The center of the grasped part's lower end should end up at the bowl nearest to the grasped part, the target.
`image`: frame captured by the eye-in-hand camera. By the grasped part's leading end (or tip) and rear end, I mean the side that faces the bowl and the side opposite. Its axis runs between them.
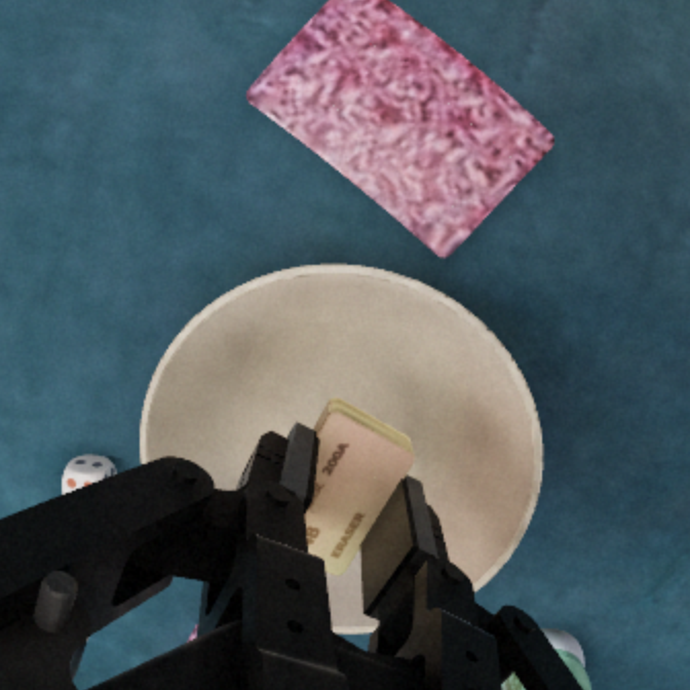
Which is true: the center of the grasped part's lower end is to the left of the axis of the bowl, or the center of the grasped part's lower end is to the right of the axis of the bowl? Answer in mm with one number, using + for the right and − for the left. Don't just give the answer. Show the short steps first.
Leading end at (336, 479), bowl at (335, 474)
Gap along the axis ≈ 2.4 mm
Pushed straight in, it lands at (337, 475)
Its miss has a component of 2.1 px to the right
Scale that way ≈ 3.58 px/mm
Offset = 2.1 / 3.58 = 0.6 mm
Answer: 0.6

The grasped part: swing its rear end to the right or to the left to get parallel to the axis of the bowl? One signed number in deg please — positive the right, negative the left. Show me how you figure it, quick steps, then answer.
Leading end at (336, 479)
10 mm back along its center line: (337, 495)
If it were straight, that would be at (332, 496)
The difference has a component of 3.8 px to the right
At about 3.82 px/mm, that's 3.8 / 3.82 = 1.0 mm
Its rear end leans asin(1.0 / 10) = 6° that way, so its leading end points to the left
Answer: -6

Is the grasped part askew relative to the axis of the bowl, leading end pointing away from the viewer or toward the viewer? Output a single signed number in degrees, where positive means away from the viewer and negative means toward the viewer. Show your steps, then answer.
If it were straight, the grasped part would be seen about 27° from end-on
It's seen about 25° from end-on
Its rear end leans 27 - 25 = 2° toward the viewer, so its leading end points away from the viewer
Answer: 2

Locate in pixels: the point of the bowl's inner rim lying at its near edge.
(379, 279)

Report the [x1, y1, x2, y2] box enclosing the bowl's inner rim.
[146, 275, 534, 628]

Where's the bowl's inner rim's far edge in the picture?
(302, 623)

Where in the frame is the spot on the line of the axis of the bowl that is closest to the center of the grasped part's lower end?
(334, 478)
